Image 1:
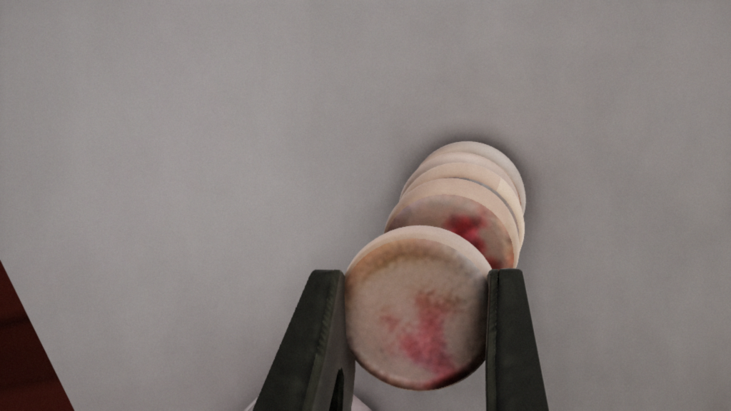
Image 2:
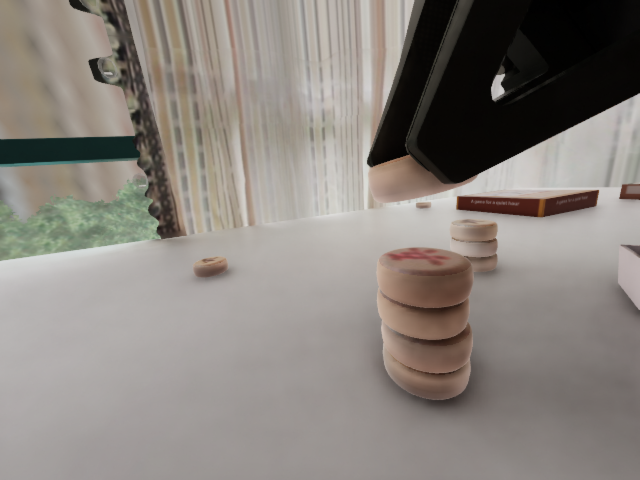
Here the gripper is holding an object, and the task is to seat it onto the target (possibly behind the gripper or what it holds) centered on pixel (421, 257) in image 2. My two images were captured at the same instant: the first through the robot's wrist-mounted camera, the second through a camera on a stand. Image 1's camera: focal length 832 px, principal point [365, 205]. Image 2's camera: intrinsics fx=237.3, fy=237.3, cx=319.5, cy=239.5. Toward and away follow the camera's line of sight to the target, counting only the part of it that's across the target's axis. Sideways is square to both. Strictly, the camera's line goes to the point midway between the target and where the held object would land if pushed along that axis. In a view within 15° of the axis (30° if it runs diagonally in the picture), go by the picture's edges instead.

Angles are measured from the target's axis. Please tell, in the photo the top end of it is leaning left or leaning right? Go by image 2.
left

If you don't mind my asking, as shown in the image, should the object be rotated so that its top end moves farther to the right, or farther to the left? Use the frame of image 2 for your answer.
Its top end should move 10.5° farther to the right.

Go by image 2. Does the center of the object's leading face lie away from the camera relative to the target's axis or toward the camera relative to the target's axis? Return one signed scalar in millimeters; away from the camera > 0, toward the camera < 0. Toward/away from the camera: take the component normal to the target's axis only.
-2.1
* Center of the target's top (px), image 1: [447, 257]
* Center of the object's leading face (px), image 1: [422, 298]
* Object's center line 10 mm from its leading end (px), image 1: [416, 316]
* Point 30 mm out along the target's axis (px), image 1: [425, 334]
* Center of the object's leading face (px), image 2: [422, 191]
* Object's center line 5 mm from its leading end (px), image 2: [419, 173]
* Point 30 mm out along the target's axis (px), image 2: [423, 152]
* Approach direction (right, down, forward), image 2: [0.09, 0.97, 0.24]
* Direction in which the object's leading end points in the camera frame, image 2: [0.27, 0.94, 0.20]
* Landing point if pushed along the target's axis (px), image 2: [421, 260]
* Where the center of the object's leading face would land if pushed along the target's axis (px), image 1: [437, 252]
